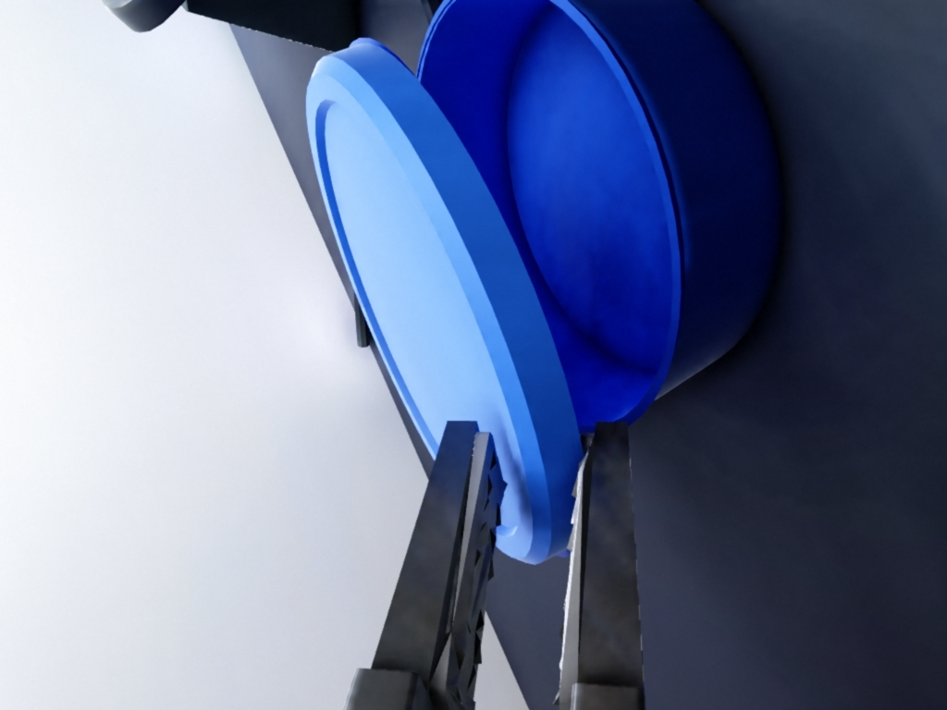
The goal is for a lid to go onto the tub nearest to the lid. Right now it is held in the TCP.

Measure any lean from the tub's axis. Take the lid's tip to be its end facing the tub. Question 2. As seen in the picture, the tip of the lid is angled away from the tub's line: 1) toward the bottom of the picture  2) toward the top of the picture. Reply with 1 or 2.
2
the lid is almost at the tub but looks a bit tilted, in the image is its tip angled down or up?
its tip is angled up.
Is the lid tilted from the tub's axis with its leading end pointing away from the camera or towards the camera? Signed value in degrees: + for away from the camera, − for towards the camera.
-10
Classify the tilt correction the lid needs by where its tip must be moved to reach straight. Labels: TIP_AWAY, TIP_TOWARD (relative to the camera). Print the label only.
TIP_AWAY
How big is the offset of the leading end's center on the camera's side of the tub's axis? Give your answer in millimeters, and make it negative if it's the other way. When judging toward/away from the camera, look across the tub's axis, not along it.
5.9
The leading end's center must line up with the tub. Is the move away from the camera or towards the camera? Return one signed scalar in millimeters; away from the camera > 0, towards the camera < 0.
5.9
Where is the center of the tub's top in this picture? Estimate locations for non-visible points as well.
(521, 213)
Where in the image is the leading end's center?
(451, 307)
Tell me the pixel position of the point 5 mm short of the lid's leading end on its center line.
(426, 318)
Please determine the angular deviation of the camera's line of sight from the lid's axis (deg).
77°
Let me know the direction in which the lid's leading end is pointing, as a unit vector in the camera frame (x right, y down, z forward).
[0.89, -0.38, 0.23]
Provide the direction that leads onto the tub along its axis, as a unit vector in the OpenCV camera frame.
[0.86, -0.32, 0.41]
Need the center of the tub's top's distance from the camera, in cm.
17.8 cm
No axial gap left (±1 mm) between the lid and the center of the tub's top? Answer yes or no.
No
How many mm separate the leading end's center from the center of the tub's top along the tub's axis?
23.0 mm
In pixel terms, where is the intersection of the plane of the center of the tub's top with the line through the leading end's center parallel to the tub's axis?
(556, 272)
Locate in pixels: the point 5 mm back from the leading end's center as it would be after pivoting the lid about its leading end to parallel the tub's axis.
(427, 316)
